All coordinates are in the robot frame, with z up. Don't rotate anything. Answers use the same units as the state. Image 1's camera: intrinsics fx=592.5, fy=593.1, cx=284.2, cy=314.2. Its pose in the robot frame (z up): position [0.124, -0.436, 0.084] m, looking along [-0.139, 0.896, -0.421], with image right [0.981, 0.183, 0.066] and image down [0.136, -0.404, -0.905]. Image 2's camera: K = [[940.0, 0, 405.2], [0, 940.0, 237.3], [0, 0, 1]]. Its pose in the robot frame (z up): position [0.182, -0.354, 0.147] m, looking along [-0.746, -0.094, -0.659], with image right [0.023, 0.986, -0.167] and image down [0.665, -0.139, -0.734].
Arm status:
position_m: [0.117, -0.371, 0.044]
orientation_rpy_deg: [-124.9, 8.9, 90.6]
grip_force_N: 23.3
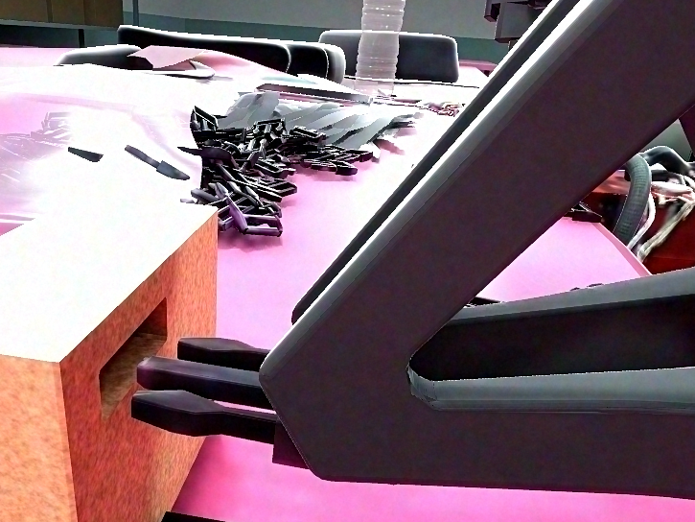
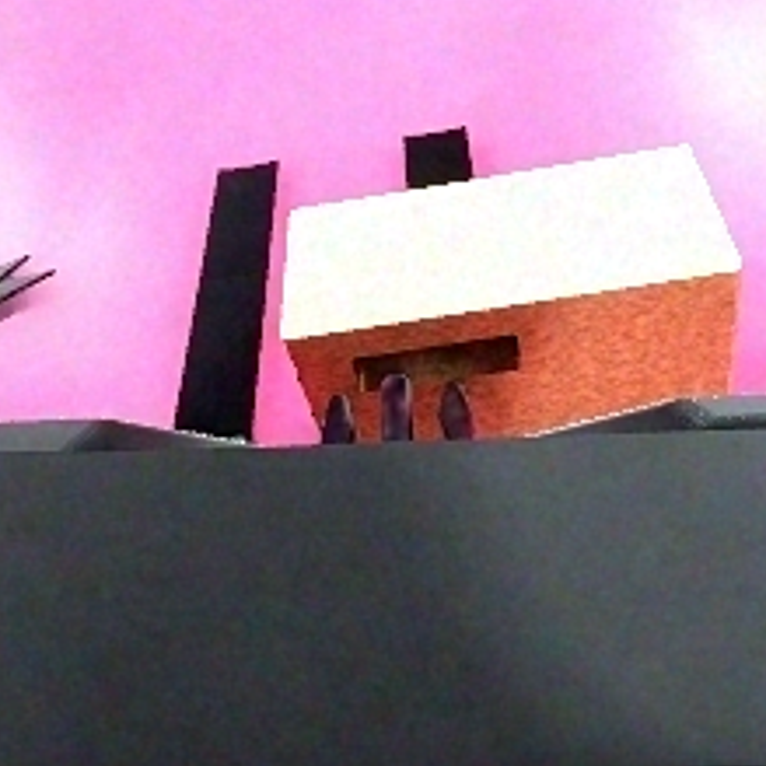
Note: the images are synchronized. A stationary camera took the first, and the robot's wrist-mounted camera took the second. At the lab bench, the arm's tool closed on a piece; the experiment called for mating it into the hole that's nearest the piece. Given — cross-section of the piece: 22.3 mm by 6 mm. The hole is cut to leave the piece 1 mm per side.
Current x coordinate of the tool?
0.117
